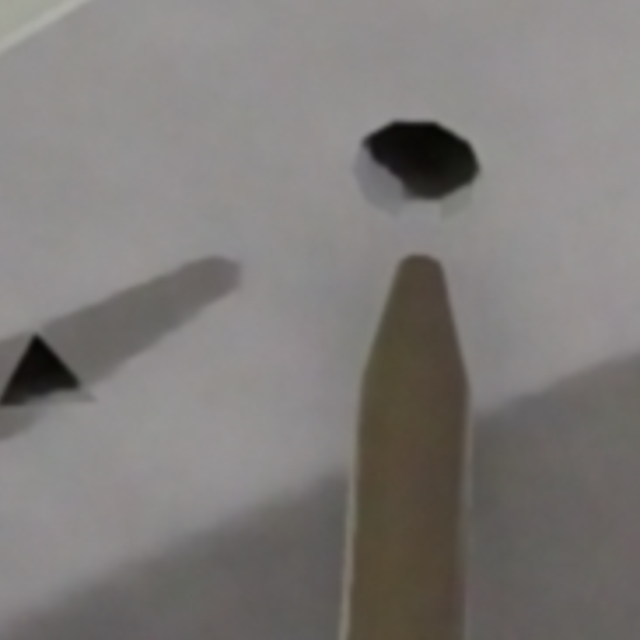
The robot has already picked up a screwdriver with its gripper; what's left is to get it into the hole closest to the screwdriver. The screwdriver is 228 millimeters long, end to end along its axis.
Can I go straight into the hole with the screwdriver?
Not yet. Tilt the screwdriver's rear end 3° closer to the camera, pivoting on its leading end. Shift the screwdriver 0.5 mm left. Then slide it straight in.

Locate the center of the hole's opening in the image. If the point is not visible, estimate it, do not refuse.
(417,171)

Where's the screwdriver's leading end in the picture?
(419,273)

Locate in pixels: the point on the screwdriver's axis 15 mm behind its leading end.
(411,479)

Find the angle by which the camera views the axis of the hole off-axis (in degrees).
34°

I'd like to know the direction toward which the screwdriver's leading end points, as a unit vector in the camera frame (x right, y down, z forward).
[0.03, -0.58, 0.82]

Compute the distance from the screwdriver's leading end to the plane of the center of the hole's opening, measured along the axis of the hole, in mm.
9.0 mm

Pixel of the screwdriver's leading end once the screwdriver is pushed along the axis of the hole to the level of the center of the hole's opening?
(427,169)
